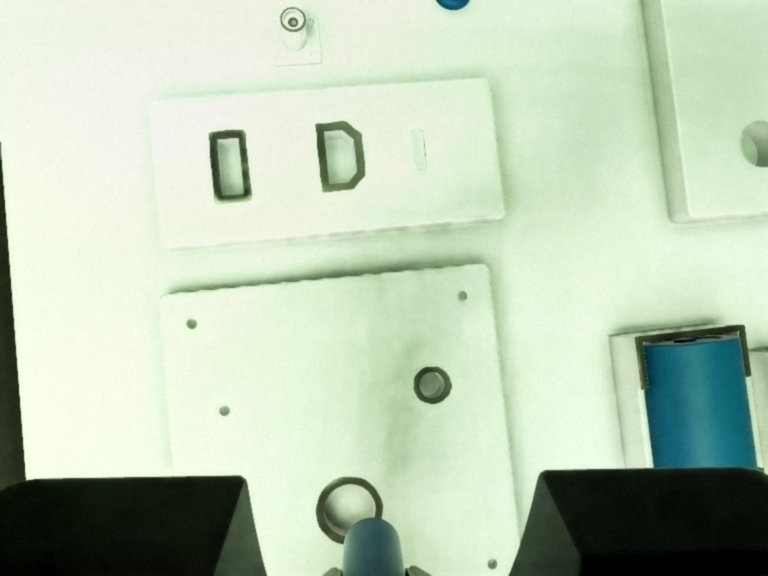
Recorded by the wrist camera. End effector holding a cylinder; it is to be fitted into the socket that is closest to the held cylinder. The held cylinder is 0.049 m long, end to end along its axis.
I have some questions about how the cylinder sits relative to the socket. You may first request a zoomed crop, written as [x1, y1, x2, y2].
[290, 446, 420, 576]
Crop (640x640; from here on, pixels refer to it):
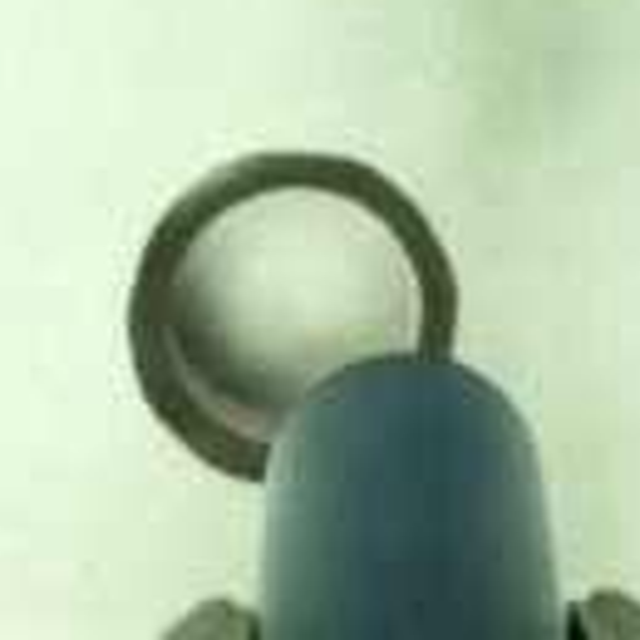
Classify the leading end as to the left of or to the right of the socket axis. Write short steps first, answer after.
Leading end at [403, 490], socket at [294, 319]
Gap along the axis ≈ 29.0 mm
Pushed straight in, it lands at [367, 339]
Its miss has a component of 67.6 px right
Scale that way ≈ 15.1 px/mm
Offset = 67.6 / 15.1 = 4.5 mm
So: right
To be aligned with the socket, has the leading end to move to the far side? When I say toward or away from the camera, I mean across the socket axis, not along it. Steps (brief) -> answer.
Leading end at [403, 490], socket at [294, 319]
Gap along the axis ≈ 29.0 mm
Pushed straight in, it lands at [367, 339]
Its miss has a component of 37.4 px to the far side
Scale that way ≈ 15.18 px/mm
Offset = 37.4 / 15.18 = 2.5 mm
So: no
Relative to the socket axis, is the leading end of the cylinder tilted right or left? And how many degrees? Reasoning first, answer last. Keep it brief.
Leading end at [403, 490]
10 mm back along its center line: [406, 558]
If it were straight, that would be at [419, 554]
The difference has a component of 13.3 px left
At about 18.55 px/mm, that's 13.3 / 18.55 = 0.7 mm
Its tail end leans asin(0.7 / 10) = 4° that way, so its leading end points right
So: right, 4°
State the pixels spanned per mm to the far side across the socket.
15.2
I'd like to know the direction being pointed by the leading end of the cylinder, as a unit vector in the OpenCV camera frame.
[-0.03, 0.04, 1.00]
